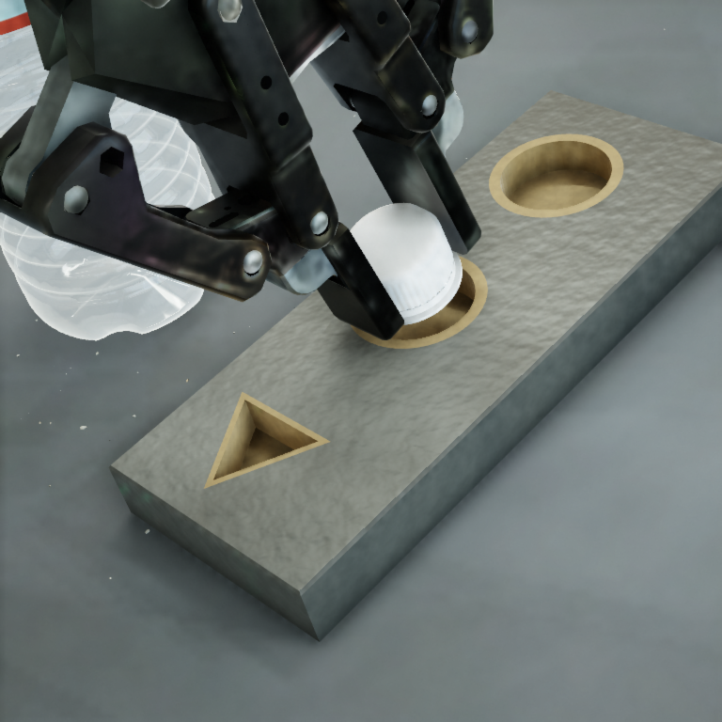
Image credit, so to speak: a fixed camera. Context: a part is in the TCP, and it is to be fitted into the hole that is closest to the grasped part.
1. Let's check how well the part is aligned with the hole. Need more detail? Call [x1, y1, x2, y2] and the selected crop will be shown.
[290, 210, 530, 450]
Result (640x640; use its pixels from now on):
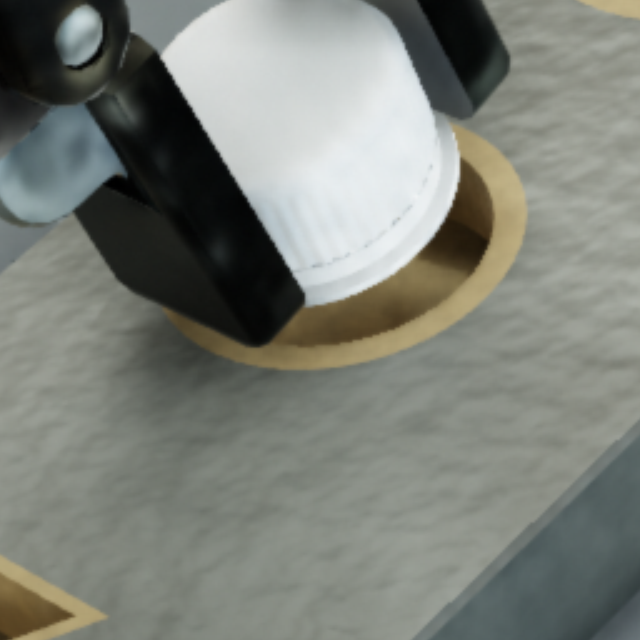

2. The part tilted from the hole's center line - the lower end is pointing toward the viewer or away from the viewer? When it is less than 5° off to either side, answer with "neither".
Away

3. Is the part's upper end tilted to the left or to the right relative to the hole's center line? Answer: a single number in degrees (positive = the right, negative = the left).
-7

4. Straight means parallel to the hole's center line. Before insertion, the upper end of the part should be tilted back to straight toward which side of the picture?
Right

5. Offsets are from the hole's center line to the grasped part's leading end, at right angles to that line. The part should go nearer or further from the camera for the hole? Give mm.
Nearer, 1 mm.

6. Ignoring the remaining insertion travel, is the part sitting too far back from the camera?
Yes.

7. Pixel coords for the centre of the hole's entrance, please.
[337, 236]

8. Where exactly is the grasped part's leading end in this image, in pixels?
[320, 193]

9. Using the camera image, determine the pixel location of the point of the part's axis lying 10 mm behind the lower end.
[288, 126]

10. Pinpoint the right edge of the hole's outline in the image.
[491, 196]

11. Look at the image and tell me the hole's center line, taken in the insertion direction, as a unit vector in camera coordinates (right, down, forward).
[0.22, 0.71, 0.67]

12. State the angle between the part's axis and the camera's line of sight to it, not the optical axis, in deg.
42

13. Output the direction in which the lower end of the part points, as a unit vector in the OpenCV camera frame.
[0.32, 0.57, 0.76]

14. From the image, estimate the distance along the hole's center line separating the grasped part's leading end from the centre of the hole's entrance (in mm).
5

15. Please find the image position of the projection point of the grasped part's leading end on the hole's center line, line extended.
[328, 200]

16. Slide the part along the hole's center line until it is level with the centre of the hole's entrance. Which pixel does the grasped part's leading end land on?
[329, 228]
